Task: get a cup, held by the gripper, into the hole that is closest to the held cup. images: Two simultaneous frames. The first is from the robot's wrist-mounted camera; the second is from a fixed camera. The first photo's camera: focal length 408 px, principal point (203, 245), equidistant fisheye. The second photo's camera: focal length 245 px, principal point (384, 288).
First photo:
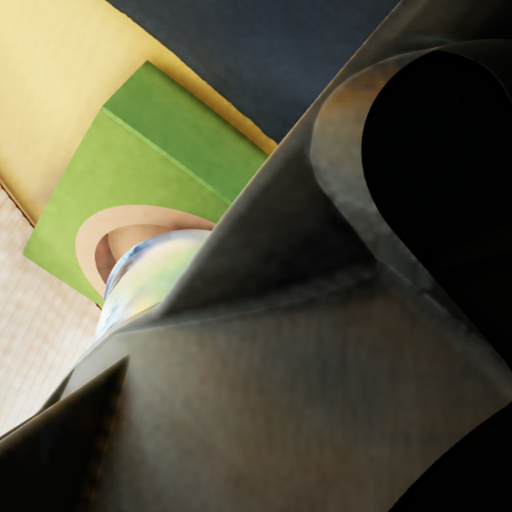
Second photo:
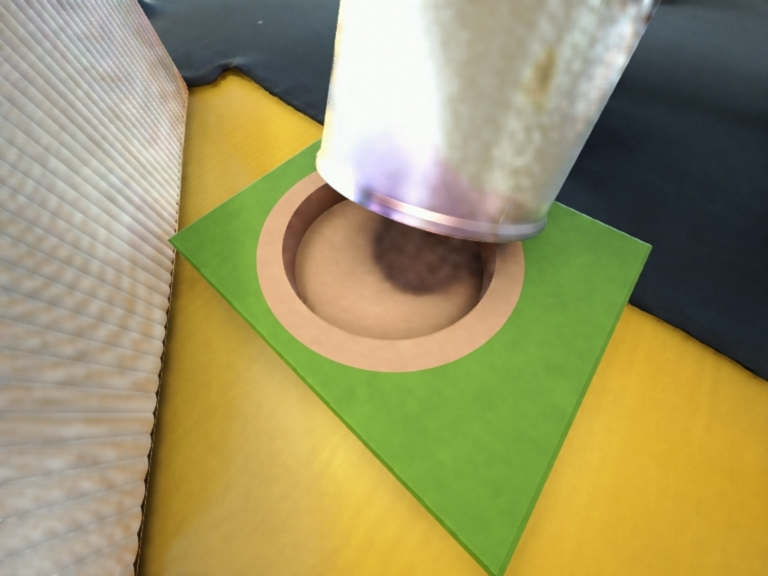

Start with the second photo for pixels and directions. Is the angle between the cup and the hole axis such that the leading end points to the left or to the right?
Left

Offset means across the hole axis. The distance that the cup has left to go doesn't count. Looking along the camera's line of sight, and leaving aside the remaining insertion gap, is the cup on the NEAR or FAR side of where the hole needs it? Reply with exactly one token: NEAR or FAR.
FAR

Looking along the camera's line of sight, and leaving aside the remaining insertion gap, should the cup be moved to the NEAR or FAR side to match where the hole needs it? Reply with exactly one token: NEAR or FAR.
NEAR

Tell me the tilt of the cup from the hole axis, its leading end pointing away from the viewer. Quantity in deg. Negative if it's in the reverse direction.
-23.8
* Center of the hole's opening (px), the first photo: (180, 291)
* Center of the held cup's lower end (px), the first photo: (200, 317)
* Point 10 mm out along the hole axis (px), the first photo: (172, 313)
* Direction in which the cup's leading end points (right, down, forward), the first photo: [0.06, -0.44, 0.90]
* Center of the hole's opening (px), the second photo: (386, 237)
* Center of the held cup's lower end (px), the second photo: (428, 184)
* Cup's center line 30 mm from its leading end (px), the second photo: (471, 47)
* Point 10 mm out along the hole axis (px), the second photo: (386, 215)
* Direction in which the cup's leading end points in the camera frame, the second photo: [-0.20, 0.75, 0.63]
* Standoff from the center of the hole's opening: 13.9 mm
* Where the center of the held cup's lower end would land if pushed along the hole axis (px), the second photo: (423, 217)
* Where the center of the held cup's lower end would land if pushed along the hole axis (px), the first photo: (211, 284)

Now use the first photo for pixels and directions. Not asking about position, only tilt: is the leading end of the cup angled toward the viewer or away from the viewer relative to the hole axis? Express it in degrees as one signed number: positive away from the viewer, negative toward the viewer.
25.4

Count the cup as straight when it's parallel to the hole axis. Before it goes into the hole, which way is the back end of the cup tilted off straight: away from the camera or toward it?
The back end is tilted 25.4° toward the camera.

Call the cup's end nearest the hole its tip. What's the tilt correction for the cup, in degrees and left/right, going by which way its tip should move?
6.4° right

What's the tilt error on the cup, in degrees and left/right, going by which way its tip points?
6.4° left
